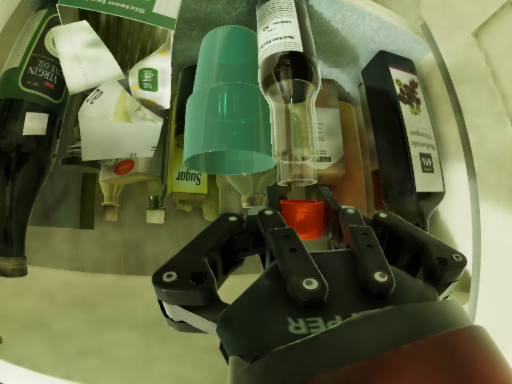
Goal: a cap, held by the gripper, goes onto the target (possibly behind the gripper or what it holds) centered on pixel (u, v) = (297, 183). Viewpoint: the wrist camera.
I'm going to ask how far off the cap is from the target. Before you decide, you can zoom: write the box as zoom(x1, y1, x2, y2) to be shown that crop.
zoom(240, 150, 340, 250)
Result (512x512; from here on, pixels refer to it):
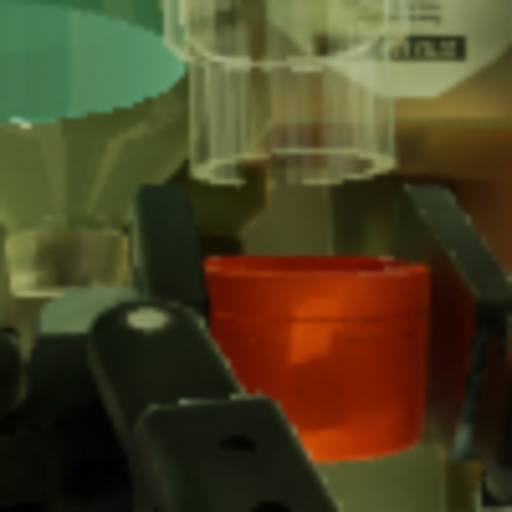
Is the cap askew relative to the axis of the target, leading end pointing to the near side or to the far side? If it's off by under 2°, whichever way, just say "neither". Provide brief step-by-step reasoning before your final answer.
If it were straight, the cap would be seen about 84° from end-on
It's seen about 94° from end-on
Its rear end leans 94 - 84 = 10° to the far side, so its leading end points to the near side
Final answer: Near side
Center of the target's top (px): (293, 169)
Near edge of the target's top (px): (292, 149)
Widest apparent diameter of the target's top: 203 px
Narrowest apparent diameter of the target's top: 35 px
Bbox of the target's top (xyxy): [191, 149, 394, 186]
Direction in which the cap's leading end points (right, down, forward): [0.00, -1.00, -0.04]
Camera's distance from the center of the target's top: 15.8 cm
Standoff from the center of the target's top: 11.7 mm
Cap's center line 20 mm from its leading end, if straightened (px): (311, 420)
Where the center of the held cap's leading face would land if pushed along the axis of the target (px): (301, 173)
